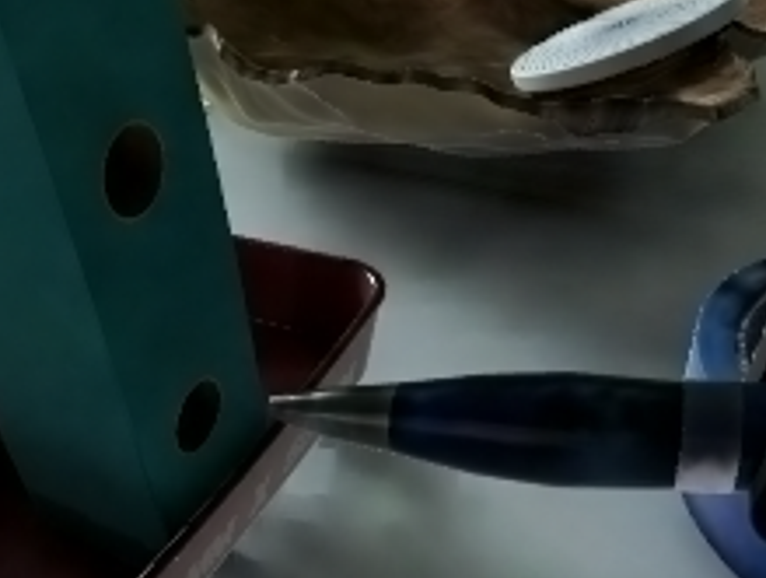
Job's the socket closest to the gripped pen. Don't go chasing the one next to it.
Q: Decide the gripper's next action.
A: Tilt the gripped pen's tail end 11.1° toward the bottom of the picture, pivoting on its leading end. Move the gripped pen 3.9 mm toward the bottom of the picture and 3.7 mm to the far side. Then slide it straight in.
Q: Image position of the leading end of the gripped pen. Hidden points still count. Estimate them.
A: x=272, y=406
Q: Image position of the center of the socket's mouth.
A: x=198, y=416
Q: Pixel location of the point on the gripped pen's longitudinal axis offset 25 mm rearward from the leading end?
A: x=489, y=424
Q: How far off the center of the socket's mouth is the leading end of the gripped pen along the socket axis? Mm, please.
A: 10.7 mm
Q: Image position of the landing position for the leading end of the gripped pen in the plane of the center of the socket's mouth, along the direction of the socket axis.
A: x=195, y=381
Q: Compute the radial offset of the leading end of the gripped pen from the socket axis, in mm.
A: 5.3
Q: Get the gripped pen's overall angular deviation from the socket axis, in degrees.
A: 11.1
